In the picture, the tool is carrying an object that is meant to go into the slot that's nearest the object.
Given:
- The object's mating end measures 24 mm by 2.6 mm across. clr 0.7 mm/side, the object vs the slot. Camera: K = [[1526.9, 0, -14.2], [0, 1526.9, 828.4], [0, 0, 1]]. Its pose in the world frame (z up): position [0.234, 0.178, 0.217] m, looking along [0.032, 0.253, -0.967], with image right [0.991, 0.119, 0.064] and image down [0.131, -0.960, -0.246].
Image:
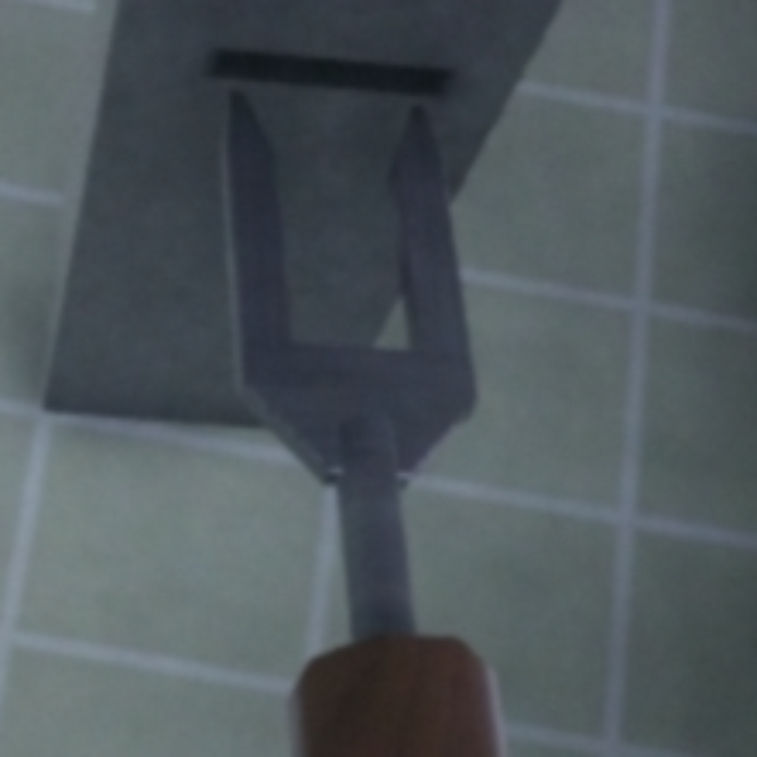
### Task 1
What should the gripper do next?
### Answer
Swing the object's back end 4° left and 9° farther from the camera, pivoting on its leading end. Shift the object 1.8 mm closer to the camera. Then push it straight in.

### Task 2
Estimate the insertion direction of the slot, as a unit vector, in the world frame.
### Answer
[-0.06, 1.00, 0.00]

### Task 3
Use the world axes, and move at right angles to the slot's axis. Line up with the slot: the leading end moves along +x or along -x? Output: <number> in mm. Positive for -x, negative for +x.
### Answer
0.1

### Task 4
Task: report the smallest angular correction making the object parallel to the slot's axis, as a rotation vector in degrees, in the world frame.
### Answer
[10, 1, -2]

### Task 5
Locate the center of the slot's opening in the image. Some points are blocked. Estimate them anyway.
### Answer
(329, 73)

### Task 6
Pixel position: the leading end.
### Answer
(325, 106)

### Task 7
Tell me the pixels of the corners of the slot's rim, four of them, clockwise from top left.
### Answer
(218, 49), (450, 70), (437, 96), (211, 76)

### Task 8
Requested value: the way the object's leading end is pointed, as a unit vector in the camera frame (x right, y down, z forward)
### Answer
[0.01, -0.91, 0.42]

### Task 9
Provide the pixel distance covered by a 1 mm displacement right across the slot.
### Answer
9.4

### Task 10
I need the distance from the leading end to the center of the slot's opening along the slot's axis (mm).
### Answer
2.7 mm

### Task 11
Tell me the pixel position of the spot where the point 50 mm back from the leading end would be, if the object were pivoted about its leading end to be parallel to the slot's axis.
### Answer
(326, 519)
